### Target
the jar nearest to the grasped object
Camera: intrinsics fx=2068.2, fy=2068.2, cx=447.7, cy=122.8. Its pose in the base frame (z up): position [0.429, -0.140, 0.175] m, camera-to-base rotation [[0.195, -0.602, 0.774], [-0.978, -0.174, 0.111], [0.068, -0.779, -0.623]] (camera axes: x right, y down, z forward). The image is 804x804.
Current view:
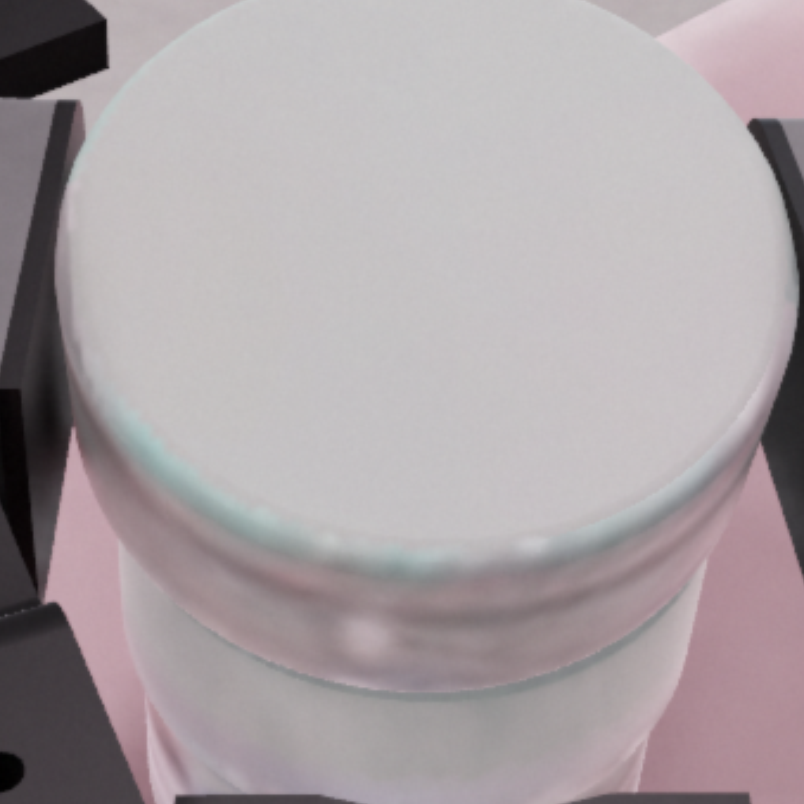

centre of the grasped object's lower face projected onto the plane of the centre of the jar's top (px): (410, 447)
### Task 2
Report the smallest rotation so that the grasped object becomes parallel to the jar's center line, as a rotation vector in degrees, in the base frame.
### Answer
[-2, 12, 0]
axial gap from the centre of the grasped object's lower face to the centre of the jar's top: 9 mm
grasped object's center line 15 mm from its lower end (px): (427, 265)
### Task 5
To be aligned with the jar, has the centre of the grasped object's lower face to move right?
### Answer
yes
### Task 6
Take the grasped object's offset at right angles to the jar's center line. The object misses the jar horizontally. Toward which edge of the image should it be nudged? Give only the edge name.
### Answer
right
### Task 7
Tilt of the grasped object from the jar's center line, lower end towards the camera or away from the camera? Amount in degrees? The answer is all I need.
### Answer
12 degrees away
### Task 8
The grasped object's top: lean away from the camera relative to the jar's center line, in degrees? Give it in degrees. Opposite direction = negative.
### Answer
-12
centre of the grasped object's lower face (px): (416, 372)
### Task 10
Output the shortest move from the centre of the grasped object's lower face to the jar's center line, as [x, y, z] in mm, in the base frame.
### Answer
[0.3, -0.7, 0.0]
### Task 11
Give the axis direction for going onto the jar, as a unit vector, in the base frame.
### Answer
[0.00, 0.00, -1.00]
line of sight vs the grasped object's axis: 33 degrees
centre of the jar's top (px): (419, 446)
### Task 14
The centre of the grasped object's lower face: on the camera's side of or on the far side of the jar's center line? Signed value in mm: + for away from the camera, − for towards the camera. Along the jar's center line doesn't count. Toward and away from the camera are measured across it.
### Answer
0
